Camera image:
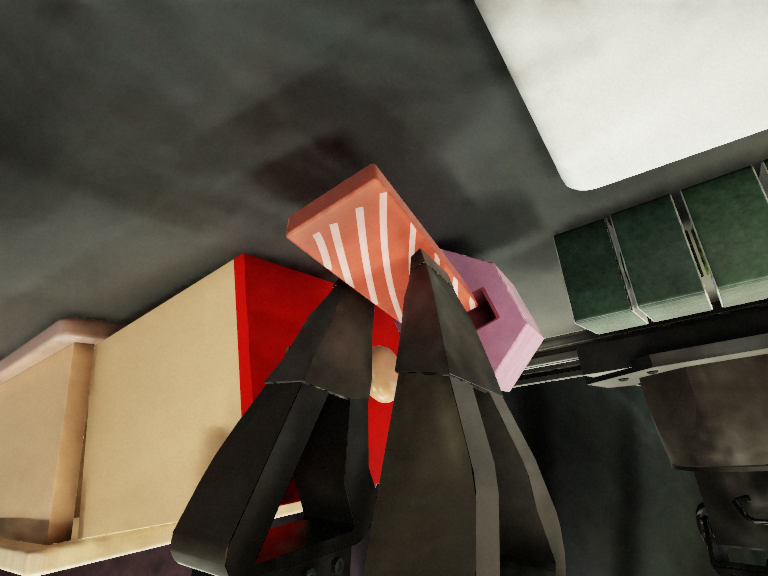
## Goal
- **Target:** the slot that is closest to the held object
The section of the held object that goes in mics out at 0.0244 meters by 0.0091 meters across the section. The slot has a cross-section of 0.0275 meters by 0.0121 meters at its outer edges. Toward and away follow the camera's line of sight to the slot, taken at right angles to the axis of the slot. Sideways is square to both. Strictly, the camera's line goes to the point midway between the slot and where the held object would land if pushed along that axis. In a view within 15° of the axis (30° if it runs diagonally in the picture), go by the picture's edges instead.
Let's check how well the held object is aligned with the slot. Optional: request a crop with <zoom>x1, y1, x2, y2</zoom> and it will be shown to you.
<zoom>210, 100, 540, 430</zoom>
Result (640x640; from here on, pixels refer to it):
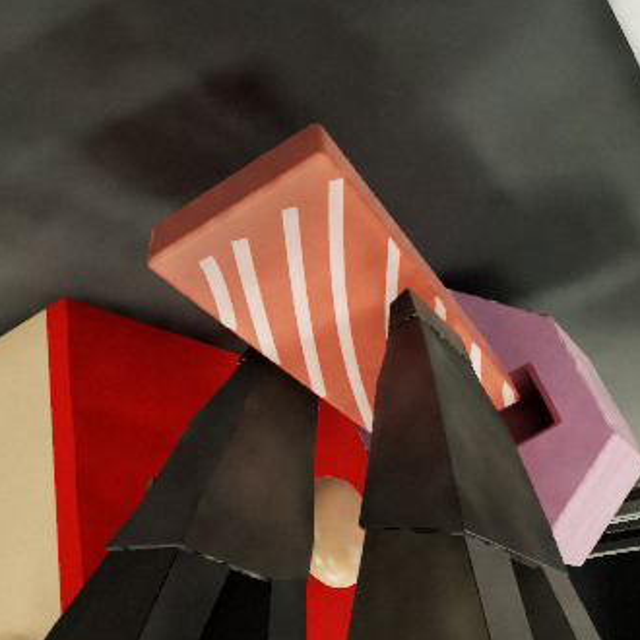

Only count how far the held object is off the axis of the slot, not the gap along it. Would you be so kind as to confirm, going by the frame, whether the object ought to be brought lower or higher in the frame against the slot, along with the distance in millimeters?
Lower, 1.3 mm

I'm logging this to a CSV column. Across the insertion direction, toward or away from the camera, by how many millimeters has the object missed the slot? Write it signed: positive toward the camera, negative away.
-5.1

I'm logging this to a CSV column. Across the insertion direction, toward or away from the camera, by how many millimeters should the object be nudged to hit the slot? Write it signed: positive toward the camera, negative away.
5.1
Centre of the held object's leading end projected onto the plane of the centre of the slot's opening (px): x=456, y=412

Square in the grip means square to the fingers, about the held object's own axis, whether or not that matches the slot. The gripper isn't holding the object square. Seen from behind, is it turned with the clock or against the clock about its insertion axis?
It's turned against the clock.

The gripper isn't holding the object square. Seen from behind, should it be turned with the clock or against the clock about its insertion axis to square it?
It should be turned with the clock.

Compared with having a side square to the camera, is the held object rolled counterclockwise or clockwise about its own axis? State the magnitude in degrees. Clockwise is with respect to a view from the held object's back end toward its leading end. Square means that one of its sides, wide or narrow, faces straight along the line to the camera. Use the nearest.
Clockwise, 19°
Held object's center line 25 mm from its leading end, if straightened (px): x=398, y=380
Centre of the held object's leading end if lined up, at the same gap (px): x=473, y=429

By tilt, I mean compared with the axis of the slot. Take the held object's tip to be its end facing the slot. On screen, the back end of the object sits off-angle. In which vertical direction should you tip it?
Down
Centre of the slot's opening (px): x=475, y=430
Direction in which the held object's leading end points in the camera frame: [0.44, 0.36, 0.82]
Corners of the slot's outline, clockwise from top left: x=402, y=437, x=526, y=366, x=556, y=423, x=426, y=493
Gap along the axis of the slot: 1.3 mm
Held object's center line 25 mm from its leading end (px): x=404, y=362
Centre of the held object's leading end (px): x=453, y=411
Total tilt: 7°
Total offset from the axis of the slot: 5.3 mm
